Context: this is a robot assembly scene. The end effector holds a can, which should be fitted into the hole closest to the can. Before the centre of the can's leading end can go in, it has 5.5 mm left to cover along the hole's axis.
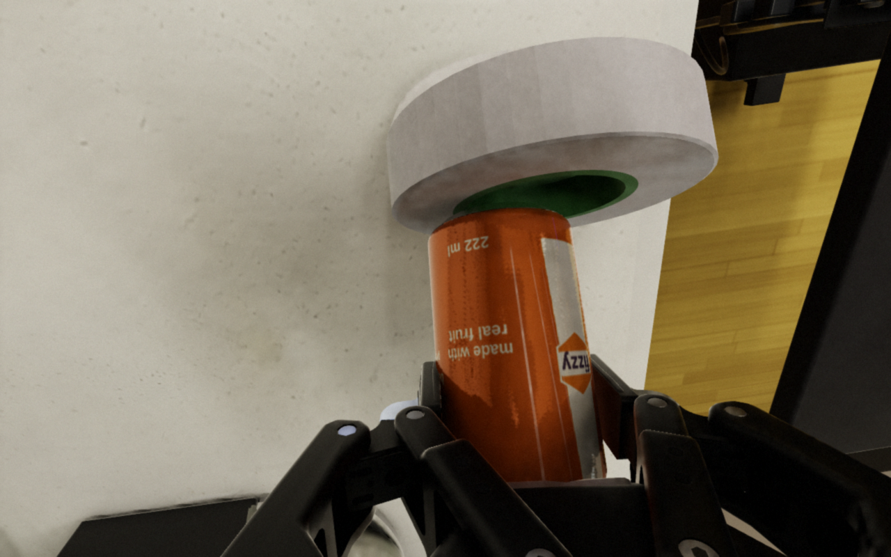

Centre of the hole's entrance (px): x=541, y=204
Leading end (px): x=496, y=224
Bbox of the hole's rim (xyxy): [463, 175, 625, 224]
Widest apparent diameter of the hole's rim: 164 px
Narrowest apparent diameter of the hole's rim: 42 px
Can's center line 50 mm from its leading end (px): x=509, y=346
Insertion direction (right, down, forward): [-0.09, -0.99, 0.11]
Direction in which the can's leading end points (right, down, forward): [-0.07, -0.97, 0.21]
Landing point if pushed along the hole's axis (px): x=495, y=211
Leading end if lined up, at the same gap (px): x=542, y=217

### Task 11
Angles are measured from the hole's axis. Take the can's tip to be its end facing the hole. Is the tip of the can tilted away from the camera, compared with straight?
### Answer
Yes

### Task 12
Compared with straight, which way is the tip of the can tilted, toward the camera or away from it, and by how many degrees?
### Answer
Away from the camera, 6°

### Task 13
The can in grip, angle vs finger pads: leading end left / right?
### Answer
Left
